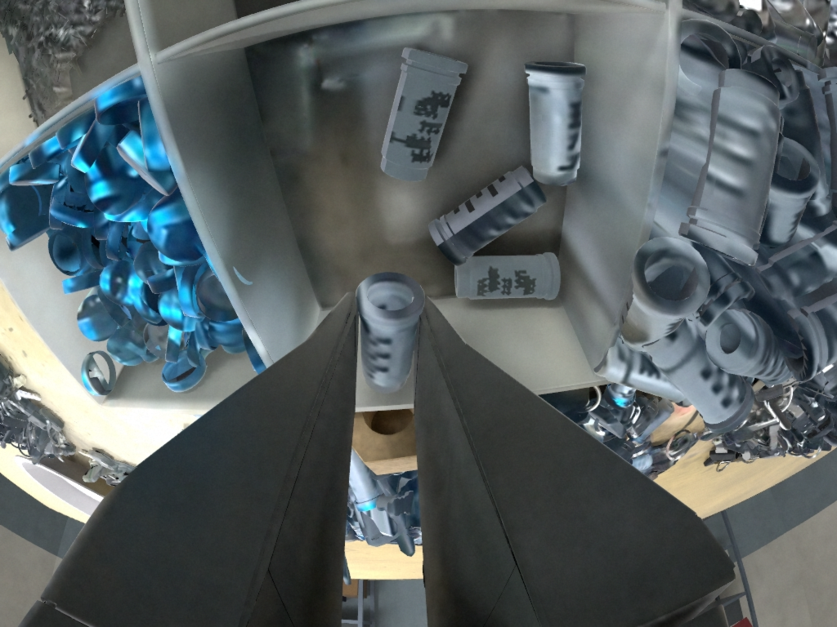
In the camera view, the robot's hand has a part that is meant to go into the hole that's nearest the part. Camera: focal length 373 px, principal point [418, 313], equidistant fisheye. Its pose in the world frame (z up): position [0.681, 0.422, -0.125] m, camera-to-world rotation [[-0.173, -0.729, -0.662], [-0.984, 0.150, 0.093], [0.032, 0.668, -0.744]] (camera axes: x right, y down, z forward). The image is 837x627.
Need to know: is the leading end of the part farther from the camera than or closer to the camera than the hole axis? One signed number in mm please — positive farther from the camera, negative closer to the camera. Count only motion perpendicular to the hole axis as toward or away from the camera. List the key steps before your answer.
Leading end at [385, 376], hole at [388, 409]
Gap along the axis ≈ 11.3 mm
Pushed straight in, it lands at [389, 390]
Its miss has a component of 17.5 px farther from the camera
Scale that way ≈ 3.21 px/mm
Offset = 17.5 / 3.21 = 5.5 mm
Final answer: 5.5

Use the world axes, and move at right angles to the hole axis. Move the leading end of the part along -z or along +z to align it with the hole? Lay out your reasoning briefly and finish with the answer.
Move right ≈ -2.2 mm, along [-0.06, -0.96, -0.26]
Move farther from the camera ≈ -5.4 mm, along [0.30, 0.23, -0.93]
z: -2.2 × -0.26 + -5.4 × -0.93 = 5.6 mm
Final answer: +z

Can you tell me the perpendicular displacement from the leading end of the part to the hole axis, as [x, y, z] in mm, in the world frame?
[-1.5, 0.8, 5.6]

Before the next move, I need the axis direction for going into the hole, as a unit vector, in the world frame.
[-0.95, 0.13, -0.28]

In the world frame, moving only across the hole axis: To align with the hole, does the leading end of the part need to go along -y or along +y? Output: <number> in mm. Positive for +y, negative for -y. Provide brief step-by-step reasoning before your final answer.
Move right ≈ -2.2 mm, along [-0.06, -0.96, -0.26]
Move farther from the camera ≈ -5.4 mm, along [0.30, 0.23, -0.93]
y: -2.2 × -0.96 + -5.4 × 0.23 = 0.9 mm
Final answer: 0.9

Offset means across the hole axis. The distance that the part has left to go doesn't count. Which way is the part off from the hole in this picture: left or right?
right

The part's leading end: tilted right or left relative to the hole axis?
left

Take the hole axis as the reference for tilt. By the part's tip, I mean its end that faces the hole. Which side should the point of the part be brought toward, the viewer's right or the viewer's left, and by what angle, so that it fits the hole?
The viewer's right, 11°

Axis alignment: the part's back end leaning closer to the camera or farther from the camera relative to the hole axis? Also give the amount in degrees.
farther, 10°

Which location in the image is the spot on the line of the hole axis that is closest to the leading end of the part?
[383, 396]
